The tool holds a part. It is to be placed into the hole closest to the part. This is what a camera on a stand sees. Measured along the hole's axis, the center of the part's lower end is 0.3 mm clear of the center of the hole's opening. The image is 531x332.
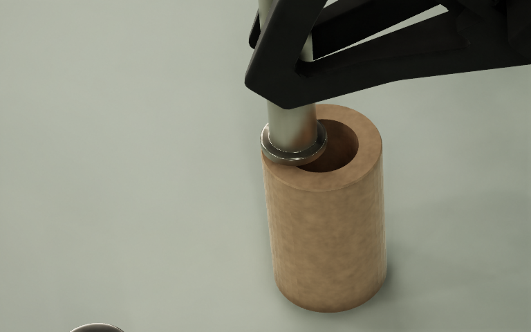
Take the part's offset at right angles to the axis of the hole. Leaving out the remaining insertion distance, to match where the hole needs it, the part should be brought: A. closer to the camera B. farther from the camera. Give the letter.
A
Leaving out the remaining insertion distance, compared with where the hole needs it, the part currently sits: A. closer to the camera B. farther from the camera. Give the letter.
B
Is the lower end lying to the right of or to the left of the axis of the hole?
Left
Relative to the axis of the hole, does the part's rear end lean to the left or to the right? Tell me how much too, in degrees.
0.6° right
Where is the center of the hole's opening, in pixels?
[321, 145]
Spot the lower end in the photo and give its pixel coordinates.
[294, 143]
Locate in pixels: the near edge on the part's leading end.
[295, 167]
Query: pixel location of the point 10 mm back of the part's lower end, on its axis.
[292, 116]
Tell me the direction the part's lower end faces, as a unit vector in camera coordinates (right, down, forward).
[0.06, 0.69, 0.72]
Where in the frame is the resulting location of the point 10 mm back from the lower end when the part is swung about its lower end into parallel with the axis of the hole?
[291, 116]
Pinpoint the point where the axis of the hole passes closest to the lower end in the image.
[321, 144]
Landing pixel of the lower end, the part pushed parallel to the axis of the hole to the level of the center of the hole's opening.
[294, 143]
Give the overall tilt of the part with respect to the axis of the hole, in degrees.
0.7
